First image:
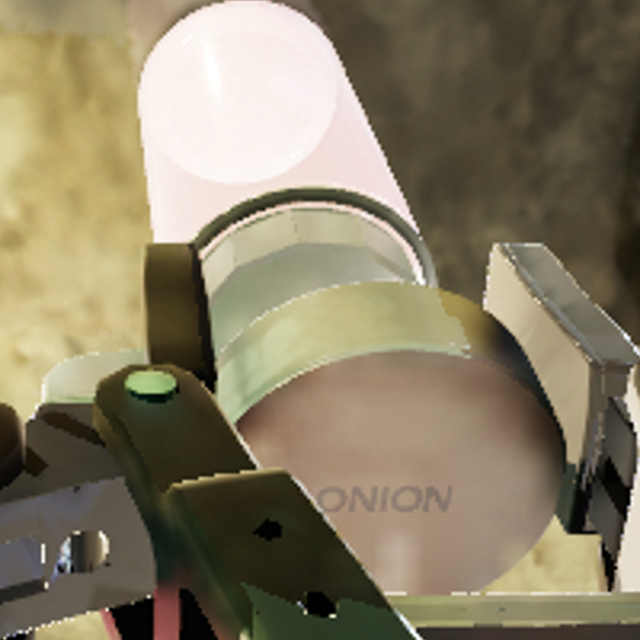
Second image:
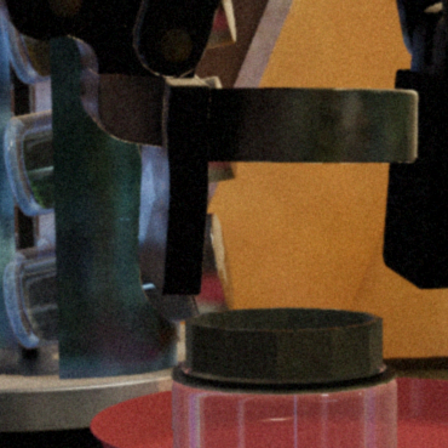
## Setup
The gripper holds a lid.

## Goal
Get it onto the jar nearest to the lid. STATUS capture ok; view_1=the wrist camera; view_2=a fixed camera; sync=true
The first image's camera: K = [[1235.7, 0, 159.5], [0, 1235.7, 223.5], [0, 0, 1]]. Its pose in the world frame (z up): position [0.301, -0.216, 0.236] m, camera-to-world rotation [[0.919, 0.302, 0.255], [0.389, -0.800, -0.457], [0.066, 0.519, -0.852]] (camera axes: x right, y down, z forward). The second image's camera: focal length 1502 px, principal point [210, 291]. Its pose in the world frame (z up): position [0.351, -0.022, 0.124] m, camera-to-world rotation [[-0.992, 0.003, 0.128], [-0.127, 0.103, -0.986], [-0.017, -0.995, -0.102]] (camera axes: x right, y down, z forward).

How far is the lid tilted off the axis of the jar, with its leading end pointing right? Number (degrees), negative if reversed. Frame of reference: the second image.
-1
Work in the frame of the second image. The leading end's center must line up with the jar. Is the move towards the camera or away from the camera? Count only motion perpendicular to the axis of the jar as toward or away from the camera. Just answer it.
away
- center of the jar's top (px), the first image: [311, 346]
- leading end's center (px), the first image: [362, 425]
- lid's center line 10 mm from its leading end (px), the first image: [377, 480]
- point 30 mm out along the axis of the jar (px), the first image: [351, 487]
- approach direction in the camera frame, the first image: [-0.07, -0.52, 0.85]
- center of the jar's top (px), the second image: [282, 318]
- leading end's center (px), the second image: [296, 160]
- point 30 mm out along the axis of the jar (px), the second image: [281, 160]
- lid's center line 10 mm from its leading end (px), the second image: [296, 105]
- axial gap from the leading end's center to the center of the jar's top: 30.0 mm
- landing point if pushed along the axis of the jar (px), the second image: [298, 324]
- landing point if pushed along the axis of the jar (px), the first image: [319, 289]
